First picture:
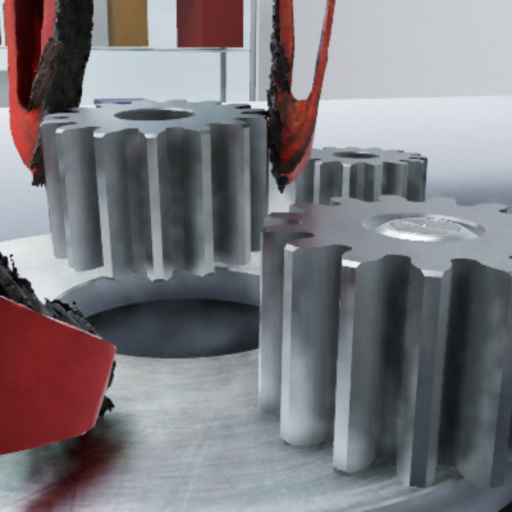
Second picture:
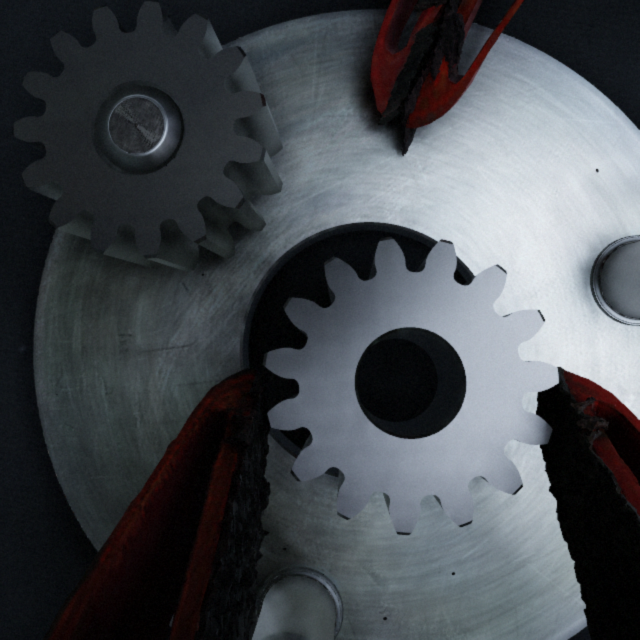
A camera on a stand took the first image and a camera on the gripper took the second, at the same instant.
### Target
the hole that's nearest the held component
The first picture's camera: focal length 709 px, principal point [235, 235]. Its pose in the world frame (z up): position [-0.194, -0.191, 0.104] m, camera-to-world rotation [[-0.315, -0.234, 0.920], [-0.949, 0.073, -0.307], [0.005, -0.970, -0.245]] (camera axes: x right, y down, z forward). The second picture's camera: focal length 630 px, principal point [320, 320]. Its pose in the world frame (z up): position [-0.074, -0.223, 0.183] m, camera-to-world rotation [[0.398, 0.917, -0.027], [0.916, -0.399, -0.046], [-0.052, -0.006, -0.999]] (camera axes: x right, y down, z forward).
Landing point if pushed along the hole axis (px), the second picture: [392, 375]
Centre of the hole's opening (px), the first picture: [183, 303]
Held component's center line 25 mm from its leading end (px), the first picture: [156, 115]
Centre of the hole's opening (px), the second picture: [368, 351]
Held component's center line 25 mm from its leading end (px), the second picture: [410, 382]
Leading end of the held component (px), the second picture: [395, 380]
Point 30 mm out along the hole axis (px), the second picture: [372, 360]
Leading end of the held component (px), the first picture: [162, 242]
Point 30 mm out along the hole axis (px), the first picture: [181, 149]
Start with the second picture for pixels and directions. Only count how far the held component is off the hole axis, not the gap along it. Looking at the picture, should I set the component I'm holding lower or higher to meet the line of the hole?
higher
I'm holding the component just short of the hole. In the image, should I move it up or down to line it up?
up
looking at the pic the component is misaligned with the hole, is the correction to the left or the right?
to the left
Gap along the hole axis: 11.0 mm
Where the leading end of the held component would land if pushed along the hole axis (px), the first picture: [163, 295]
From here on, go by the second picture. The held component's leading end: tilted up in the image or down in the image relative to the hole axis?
Down
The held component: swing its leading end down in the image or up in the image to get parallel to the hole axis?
Up
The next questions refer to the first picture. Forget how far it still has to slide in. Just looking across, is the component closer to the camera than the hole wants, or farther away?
farther away
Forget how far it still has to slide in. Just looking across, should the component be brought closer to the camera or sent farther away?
closer
